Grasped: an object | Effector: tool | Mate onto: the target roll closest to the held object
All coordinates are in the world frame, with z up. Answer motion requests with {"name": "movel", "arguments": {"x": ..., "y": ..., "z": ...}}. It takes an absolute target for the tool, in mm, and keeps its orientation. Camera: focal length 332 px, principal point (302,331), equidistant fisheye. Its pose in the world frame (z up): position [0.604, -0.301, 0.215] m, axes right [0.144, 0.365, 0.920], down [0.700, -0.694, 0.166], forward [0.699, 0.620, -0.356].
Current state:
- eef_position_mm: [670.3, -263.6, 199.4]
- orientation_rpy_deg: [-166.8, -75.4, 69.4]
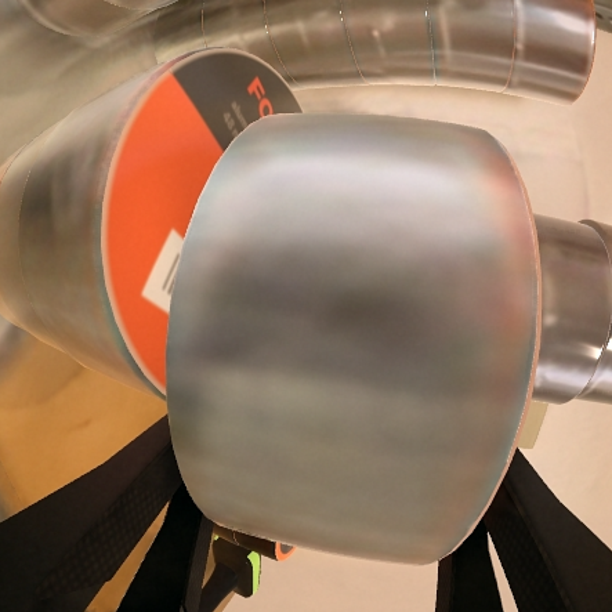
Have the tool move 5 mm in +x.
{"name": "movel", "arguments": {"x": 675.3, "y": -263.6, "z": 199.4}}

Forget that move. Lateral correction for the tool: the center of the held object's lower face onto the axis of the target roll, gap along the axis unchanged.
{"name": "movel", "arguments": {"x": 648.2, "y": -242.6, "z": 199.4}}
